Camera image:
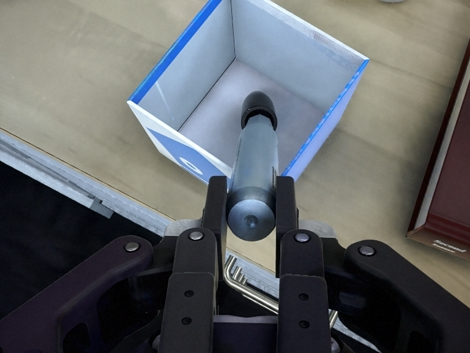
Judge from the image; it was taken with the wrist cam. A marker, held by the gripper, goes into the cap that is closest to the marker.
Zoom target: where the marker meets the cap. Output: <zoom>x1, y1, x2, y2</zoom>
<zoom>200, 80, 300, 180</zoom>
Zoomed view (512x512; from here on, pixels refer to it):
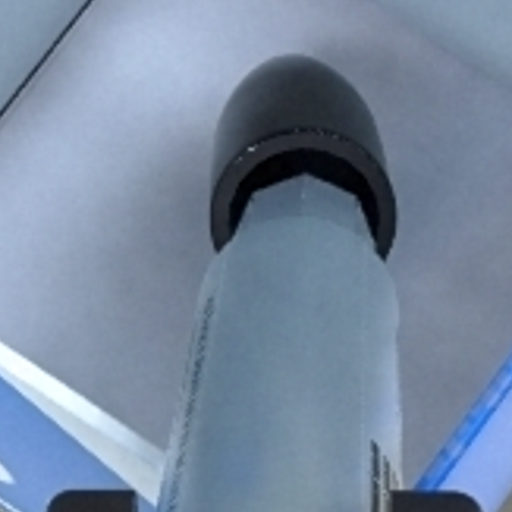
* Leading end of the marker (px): [303, 243]
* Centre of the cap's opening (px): [303, 221]
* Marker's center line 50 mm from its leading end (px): [288, 397]
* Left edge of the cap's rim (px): [227, 229]
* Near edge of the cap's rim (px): [296, 147]
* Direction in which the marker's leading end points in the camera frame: [0.07, -0.39, 0.92]
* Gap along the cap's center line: 8.5 mm
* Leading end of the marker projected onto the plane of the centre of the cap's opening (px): [301, 220]
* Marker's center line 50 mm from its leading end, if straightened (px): [319, 410]
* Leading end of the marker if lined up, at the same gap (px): [305, 244]

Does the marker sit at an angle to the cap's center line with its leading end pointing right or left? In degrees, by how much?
Right, 3°

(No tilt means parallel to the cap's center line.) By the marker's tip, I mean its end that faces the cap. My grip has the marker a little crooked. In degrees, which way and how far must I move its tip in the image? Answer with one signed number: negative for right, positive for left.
3°

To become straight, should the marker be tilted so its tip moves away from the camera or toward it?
It should be tilted so its tip moves toward the camera.

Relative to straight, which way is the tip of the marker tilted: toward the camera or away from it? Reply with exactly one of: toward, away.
away
